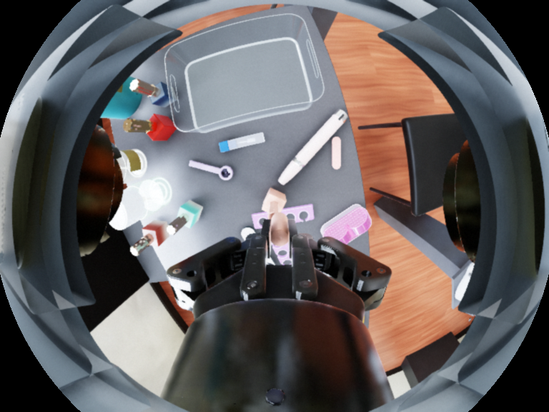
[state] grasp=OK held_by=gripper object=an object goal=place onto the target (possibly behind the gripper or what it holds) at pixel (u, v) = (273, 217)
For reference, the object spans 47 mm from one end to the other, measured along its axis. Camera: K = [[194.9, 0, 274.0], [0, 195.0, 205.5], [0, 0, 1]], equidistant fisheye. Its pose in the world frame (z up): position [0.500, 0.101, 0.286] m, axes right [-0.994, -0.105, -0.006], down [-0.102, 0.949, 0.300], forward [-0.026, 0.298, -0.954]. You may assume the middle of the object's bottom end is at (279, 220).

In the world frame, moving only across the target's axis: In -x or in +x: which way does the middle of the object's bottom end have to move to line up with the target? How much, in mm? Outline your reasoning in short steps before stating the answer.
Move right ≈ -6.4 mm, along [-0.99, -0.12, 0.00]
Move away from the camera ≈ -1.9 mm, along [-0.12, 0.99, 0.00]
x: -6.4 × -0.99 + -1.9 × -0.12 = 6.6 mm
Answer: 6.6 mm +x
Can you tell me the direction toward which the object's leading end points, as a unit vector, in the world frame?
[-0.02, 0.03, -1.00]
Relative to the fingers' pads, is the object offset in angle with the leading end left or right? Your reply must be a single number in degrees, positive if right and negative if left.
0
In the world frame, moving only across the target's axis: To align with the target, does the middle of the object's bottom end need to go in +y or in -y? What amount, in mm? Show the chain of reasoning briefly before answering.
Move right ≈ -6.4 mm, along [-0.99, -0.12, 0.00]
Move away from the camera ≈ -1.9 mm, along [-0.12, 0.99, 0.00]
y: -6.4 × -0.12 + -1.9 × 0.99 = -1.1 mm
Answer: 1.1 mm -y
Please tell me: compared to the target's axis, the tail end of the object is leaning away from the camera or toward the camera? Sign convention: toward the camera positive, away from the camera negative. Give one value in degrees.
2
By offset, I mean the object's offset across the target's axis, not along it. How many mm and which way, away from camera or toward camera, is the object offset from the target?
1.9 mm away from the camera.
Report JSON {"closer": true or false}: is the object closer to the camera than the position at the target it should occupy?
{"closer": false}
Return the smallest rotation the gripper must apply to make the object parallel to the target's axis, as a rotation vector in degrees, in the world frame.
[-2, -1, 0]
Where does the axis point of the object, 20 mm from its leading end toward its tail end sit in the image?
(279, 226)
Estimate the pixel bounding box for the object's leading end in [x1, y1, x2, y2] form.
[271, 212, 287, 227]
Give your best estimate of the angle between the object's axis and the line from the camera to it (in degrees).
20
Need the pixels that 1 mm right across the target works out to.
0.9
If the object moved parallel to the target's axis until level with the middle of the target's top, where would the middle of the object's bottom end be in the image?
(279, 218)
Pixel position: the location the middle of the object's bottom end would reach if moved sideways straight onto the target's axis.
(273, 218)
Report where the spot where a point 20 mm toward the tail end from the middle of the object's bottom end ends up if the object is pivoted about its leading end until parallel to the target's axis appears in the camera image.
(279, 227)
